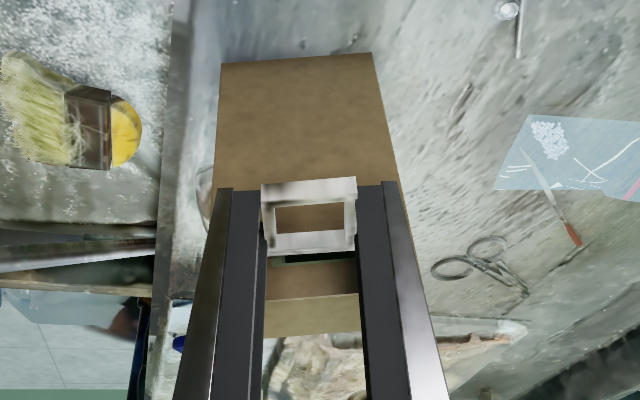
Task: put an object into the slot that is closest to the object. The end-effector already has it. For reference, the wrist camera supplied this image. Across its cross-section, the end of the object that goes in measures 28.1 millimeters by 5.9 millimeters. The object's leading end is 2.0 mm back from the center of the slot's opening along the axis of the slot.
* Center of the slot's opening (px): (332, 246)
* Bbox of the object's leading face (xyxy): [266, 234, 356, 256]
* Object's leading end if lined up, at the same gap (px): (331, 242)
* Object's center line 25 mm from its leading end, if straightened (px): (306, 196)
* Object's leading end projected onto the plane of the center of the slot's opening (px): (311, 248)
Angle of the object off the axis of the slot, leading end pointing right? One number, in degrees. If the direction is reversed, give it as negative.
+1
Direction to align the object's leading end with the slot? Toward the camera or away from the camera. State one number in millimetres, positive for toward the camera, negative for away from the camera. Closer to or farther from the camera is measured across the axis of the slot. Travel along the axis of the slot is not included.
-0.5
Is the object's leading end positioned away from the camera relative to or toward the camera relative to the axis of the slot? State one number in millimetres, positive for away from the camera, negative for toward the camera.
-0.5
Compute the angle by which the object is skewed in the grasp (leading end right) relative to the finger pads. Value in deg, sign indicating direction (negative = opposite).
+1
